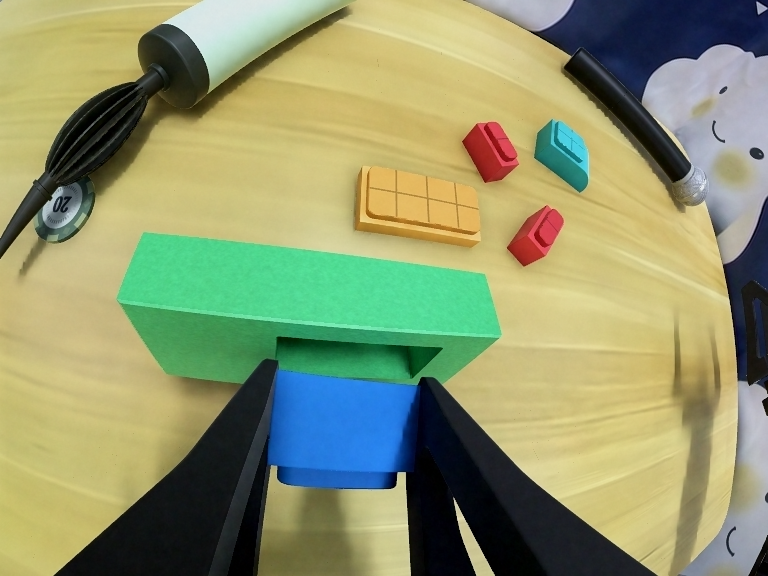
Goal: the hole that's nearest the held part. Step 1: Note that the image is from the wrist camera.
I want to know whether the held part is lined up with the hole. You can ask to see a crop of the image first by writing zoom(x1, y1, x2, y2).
zoom(170, 180, 510, 520)
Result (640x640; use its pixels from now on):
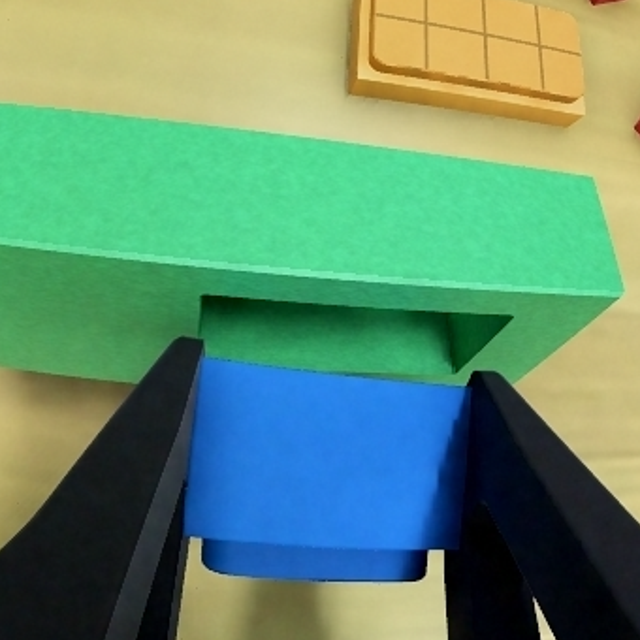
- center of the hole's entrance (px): [346, 342]
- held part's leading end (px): [330, 376]
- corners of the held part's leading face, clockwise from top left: [199, 355], [478, 387], [430, 389], [197, 362]
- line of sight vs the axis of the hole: 67.5°
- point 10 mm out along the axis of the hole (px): [350, 420]
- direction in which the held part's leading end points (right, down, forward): [0.08, -0.94, 0.32]
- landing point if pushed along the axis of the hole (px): [329, 342]
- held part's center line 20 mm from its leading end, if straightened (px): [337, 544]

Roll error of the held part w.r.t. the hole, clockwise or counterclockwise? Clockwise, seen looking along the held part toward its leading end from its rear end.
clockwise

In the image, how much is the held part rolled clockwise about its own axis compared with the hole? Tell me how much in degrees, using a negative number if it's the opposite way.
1.8

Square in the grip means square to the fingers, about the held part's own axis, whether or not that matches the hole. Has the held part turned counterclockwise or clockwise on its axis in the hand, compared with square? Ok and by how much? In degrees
clockwise, 5.7°

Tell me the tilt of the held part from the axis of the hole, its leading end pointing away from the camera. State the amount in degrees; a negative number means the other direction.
-16.6

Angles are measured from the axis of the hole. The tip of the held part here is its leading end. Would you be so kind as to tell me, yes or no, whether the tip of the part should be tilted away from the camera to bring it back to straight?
Yes

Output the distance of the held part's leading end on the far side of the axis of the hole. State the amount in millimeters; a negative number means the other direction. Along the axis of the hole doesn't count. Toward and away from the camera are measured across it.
-0.2

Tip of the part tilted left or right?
Right

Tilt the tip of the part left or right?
Left

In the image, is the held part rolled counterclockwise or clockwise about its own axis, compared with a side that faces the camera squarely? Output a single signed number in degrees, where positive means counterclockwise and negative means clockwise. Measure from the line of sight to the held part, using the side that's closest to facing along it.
-12.1
